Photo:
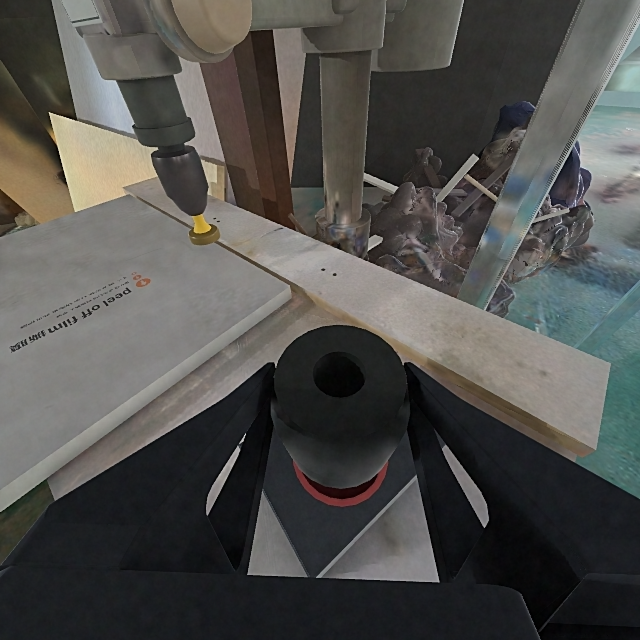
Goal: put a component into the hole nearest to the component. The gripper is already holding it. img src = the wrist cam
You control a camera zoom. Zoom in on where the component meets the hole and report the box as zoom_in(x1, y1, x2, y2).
zoom_in(180, 360, 430, 610)
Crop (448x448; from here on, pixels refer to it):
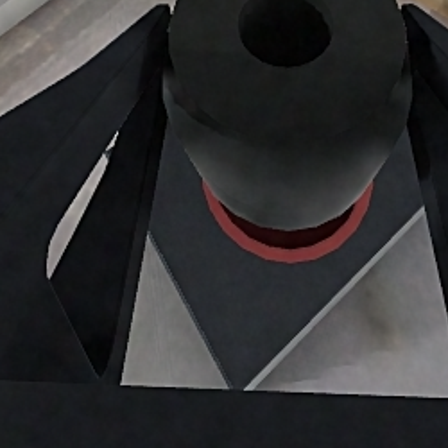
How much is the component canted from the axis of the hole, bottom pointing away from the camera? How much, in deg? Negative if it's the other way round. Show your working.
Bottom at [284, 122]
30 mm back along its center line: [285, 65]
If it were straight, that would be at [285, 64]
The difference has a component of 0.4 px closer to the camera
At about 4.34 px/mm, that's 0.4 / 4.34 = 0.1 mm
Its top leans asin(0.1 / 30) = 0° that way
Answer: 0
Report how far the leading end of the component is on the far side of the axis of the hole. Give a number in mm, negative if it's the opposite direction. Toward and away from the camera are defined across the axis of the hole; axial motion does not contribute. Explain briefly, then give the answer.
Bottom at [284, 122], hole at [286, 161]
Gap along the axis ≈ 55.0 mm
Pushed straight in, it lands at [283, 190]
Its miss has a component of 28.4 px closer to the camera
Scale that way ≈ 3.13 px/mm
Offset = 28.4 / 3.13 = 9.1 mm
Answer: -9.1
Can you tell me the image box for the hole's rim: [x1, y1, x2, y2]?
[211, 90, 362, 249]
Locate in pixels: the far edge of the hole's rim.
[287, 90]
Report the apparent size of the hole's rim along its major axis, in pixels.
160 px
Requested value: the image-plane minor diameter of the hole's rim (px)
150 px
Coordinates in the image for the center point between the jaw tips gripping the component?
[284, 24]
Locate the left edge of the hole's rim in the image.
[211, 157]
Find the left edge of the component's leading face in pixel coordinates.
[190, 118]
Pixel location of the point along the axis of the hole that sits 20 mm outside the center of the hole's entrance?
[286, 139]
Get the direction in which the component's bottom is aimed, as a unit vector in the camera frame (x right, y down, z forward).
[0.05, 0.69, 0.72]
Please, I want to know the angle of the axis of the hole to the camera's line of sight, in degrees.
19°
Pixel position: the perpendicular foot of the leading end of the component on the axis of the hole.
[288, 89]
